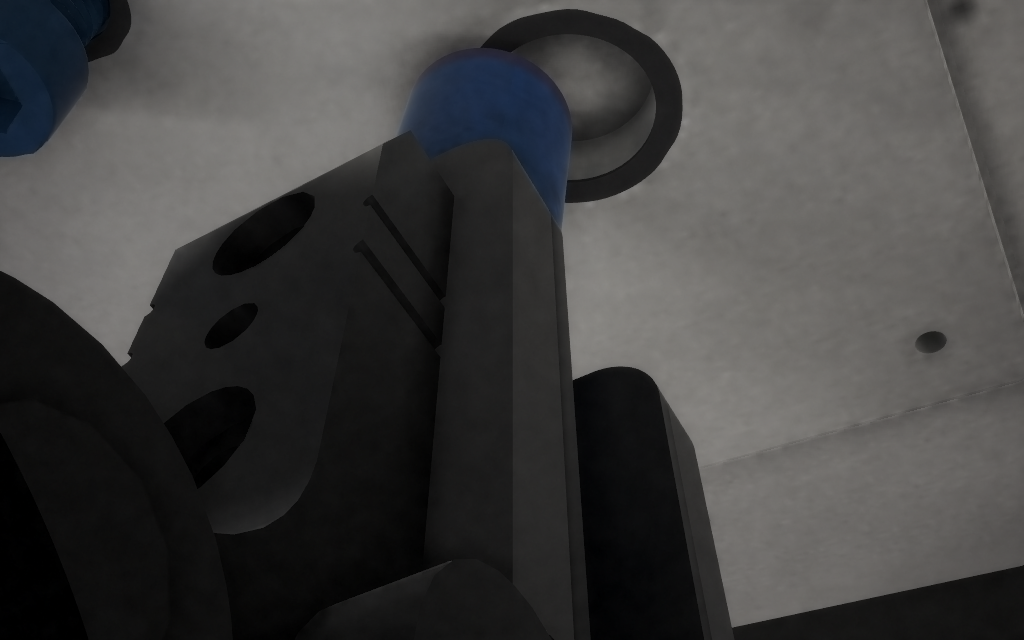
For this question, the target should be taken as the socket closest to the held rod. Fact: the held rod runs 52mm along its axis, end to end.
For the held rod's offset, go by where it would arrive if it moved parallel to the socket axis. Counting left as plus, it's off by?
7 mm
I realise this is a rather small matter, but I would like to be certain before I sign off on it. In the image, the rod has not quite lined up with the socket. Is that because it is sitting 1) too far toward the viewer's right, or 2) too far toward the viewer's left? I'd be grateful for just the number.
2
